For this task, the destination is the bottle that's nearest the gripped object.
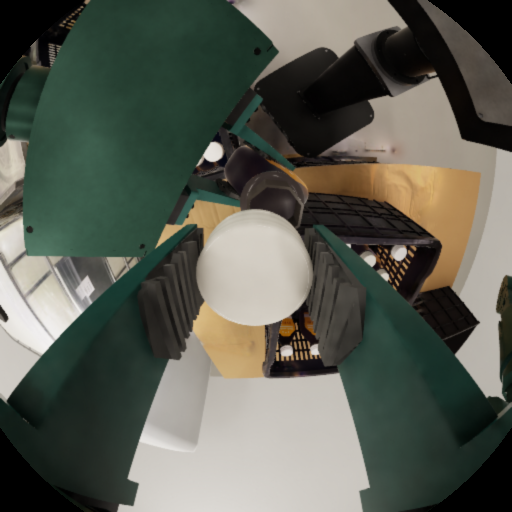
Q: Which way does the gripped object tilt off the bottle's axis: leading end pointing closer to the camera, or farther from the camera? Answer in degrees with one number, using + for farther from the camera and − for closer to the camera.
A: 7
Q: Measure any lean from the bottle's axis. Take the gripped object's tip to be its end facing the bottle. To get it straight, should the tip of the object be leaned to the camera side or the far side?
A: Lean it 7° to the camera side.
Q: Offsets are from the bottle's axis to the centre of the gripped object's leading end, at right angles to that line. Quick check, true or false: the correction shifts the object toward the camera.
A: True
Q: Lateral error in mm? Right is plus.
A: -10 mm
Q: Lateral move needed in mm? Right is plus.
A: 10 mm
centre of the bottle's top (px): (275, 213)
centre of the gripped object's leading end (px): (254, 257)
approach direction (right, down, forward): [0.01, -0.51, 0.86]
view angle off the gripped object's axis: 24°
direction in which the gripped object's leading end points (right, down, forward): [0.00, -0.40, 0.92]
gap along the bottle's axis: 36 mm
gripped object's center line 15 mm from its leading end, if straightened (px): (254, 281)
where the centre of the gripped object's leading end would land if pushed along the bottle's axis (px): (256, 221)
